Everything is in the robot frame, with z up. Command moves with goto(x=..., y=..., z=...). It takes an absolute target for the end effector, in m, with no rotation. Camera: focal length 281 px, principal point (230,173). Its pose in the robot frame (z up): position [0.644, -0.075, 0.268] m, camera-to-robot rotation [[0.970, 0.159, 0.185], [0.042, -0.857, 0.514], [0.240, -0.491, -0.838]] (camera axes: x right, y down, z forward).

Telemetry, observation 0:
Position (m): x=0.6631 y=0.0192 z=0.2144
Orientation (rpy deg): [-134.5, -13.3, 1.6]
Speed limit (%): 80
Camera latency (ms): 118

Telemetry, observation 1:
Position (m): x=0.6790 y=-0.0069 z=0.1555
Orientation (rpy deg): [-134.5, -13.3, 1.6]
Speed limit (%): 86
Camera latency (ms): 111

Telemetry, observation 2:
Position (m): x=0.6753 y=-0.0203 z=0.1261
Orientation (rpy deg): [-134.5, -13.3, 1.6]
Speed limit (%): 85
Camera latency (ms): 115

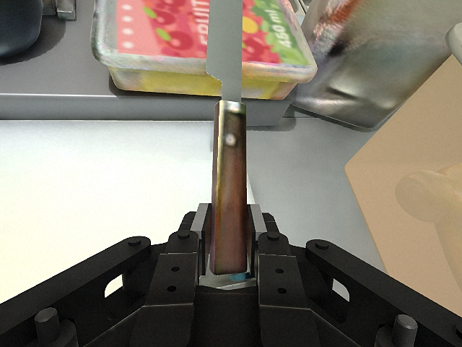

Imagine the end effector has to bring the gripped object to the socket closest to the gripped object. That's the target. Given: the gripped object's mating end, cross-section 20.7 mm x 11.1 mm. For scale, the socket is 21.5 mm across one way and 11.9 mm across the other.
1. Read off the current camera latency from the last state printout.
115 ms
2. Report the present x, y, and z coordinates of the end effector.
x=0.6753 y=-0.0203 z=0.1261
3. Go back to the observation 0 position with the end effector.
goto(x=0.6631, y=0.0192, z=0.2144)
